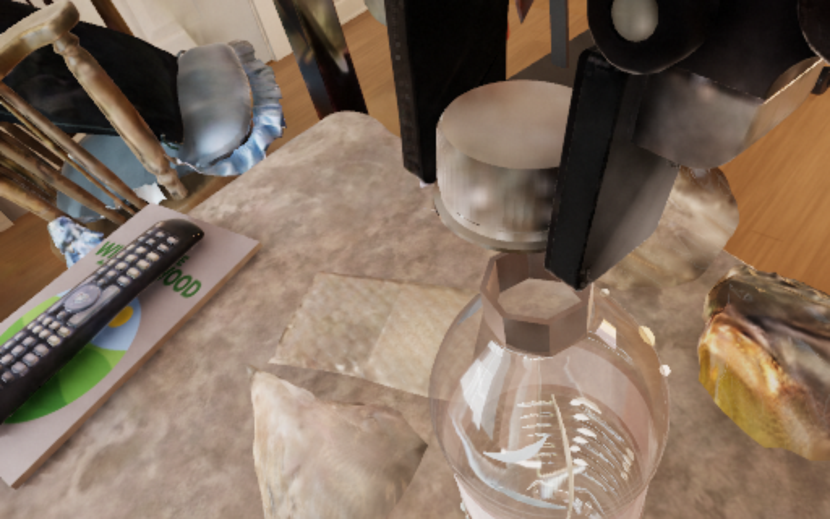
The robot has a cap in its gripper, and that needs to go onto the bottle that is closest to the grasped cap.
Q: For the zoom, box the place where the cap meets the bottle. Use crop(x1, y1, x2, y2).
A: crop(340, 50, 690, 400)
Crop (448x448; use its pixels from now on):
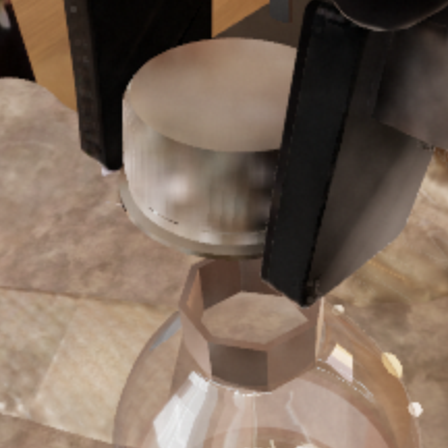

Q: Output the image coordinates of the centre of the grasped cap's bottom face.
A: (226, 186)

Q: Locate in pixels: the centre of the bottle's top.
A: (250, 292)

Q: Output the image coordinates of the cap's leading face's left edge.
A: (118, 185)

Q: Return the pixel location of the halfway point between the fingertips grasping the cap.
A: (229, 194)

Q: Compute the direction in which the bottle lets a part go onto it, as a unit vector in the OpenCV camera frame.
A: [0.20, 0.68, 0.71]

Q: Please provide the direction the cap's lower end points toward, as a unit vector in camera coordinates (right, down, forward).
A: [0.06, 0.70, 0.71]

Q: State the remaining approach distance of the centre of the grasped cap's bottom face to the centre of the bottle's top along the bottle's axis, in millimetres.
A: 25.1 mm

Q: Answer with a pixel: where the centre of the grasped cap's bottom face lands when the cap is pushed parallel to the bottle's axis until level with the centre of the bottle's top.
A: (236, 300)

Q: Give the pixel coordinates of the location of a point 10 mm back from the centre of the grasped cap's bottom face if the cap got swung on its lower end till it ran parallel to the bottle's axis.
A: (221, 128)

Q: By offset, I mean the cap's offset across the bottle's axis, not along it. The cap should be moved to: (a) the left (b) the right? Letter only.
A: b

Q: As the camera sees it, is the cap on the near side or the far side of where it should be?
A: the near side

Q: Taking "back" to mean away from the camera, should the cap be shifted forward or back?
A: back

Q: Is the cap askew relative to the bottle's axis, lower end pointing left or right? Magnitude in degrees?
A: left, 8°

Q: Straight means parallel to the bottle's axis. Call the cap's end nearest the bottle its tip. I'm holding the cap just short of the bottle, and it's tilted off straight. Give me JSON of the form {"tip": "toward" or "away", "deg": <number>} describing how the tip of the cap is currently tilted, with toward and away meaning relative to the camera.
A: {"tip": "toward", "deg": 2}

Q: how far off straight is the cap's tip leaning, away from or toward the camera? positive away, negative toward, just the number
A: -2°
